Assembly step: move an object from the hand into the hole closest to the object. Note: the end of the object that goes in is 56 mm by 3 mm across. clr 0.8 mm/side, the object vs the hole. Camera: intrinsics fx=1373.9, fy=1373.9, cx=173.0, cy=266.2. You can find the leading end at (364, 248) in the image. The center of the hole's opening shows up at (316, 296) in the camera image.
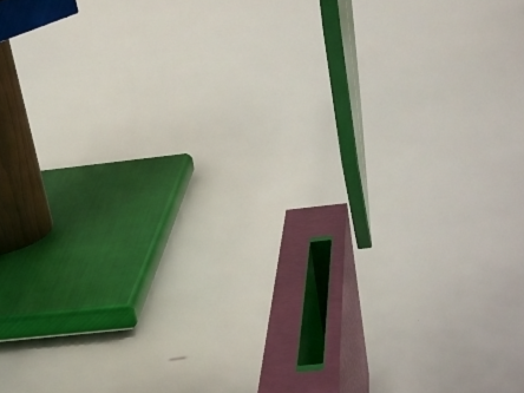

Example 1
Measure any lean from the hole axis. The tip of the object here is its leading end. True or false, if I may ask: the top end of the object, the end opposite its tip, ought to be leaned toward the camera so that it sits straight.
True
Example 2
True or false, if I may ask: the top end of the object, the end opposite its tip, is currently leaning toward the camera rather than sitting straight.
False
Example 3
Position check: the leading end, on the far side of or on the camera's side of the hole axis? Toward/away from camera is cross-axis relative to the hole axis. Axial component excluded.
Far side
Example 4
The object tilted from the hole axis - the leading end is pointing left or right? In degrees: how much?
Left, 1°
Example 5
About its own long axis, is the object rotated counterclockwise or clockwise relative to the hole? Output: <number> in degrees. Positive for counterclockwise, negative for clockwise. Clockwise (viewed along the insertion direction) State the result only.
0
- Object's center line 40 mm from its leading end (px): (344, 55)
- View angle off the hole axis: 66°
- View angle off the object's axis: 72°
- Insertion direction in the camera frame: [0.17, 0.91, 0.37]
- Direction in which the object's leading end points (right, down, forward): [0.14, 0.94, 0.30]
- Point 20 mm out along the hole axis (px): (302, 200)
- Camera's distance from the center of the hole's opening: 26.7 cm
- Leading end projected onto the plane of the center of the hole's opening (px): (365, 249)
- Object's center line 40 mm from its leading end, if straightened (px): (341, 59)
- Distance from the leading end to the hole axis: 23 mm
